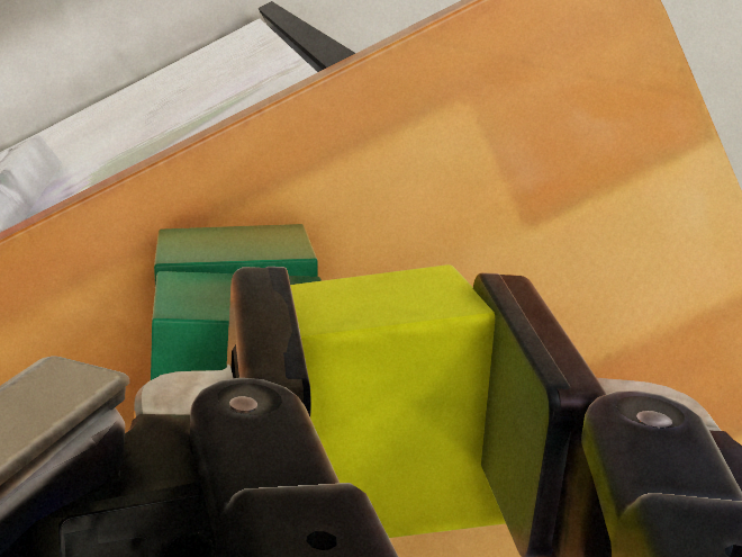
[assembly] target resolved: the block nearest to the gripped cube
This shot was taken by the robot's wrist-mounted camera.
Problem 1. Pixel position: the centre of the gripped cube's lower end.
(365, 368)
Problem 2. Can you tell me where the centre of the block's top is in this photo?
(242, 410)
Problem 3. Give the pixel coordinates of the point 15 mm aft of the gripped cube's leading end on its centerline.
(381, 403)
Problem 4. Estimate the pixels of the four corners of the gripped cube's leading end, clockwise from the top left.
(257, 287), (455, 262), (470, 446), (279, 470)
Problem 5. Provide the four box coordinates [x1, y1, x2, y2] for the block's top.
[146, 318, 341, 499]
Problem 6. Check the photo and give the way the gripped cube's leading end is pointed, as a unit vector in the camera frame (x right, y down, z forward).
[0.00, -0.23, 0.97]
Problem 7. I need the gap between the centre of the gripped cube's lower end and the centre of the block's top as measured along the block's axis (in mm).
8.0
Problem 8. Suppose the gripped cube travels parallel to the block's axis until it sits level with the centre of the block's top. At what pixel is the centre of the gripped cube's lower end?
(358, 351)
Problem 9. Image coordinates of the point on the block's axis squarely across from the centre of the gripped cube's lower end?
(244, 429)
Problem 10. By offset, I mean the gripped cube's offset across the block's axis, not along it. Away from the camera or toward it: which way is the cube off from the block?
toward
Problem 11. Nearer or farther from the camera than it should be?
nearer
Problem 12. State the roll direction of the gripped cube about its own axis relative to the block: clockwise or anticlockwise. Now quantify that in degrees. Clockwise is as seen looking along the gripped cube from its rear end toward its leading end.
9.4° anticlockwise
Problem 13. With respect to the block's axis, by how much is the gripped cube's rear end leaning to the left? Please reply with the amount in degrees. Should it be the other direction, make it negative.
-0.9
